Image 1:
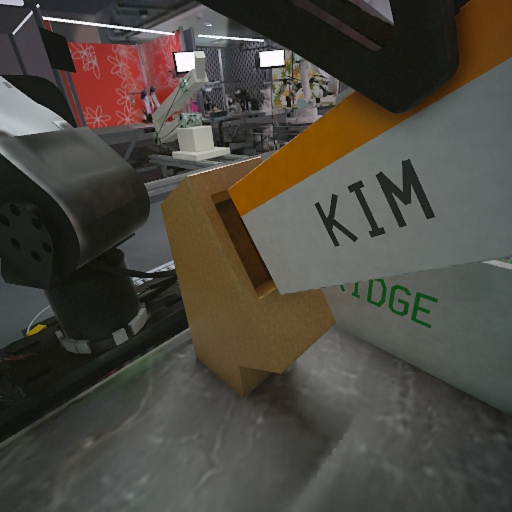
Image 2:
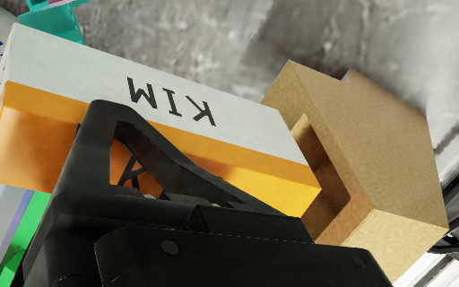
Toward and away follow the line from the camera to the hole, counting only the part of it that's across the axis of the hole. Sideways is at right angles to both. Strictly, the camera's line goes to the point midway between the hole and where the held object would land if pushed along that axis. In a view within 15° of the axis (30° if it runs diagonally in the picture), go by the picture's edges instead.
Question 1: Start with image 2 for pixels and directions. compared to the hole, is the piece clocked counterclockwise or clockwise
counterclockwise
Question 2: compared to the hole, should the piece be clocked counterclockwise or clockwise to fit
clockwise
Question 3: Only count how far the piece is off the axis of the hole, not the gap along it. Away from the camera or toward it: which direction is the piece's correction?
Toward the camera.
